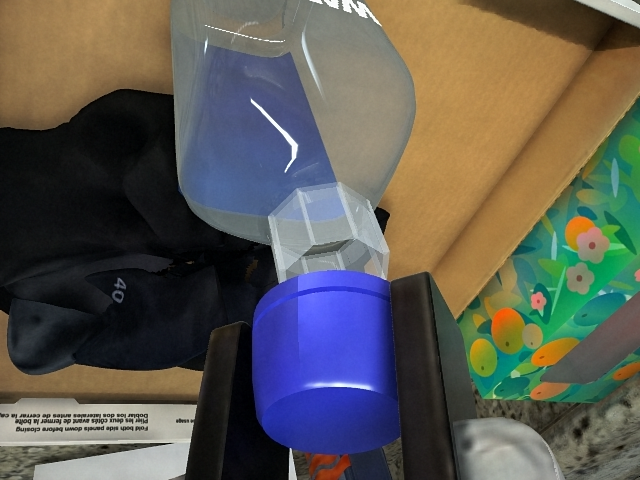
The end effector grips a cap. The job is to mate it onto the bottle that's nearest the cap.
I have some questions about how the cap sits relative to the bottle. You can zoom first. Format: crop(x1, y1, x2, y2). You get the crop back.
crop(110, 150, 440, 480)
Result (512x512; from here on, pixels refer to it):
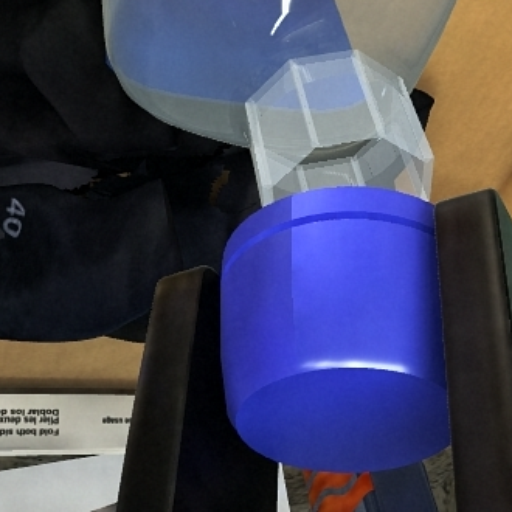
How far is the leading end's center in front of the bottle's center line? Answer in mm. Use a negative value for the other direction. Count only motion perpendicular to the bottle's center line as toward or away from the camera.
4
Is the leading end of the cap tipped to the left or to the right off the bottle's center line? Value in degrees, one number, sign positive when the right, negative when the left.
12
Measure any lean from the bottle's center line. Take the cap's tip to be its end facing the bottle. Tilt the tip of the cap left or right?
Left
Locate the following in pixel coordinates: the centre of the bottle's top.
(348, 195)
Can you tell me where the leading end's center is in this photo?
(347, 262)
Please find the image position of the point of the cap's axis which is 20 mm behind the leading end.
(350, 411)
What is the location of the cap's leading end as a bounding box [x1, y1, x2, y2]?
[223, 179, 472, 329]
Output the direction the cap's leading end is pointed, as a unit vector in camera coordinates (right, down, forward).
[0.00, -0.72, 0.69]
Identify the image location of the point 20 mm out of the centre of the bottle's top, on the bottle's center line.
(383, 313)
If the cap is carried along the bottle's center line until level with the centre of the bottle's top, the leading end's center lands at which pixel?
(325, 180)
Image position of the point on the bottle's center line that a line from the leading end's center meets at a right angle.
(372, 275)
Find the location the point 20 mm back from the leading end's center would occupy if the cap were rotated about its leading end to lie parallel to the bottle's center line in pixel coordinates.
(387, 406)
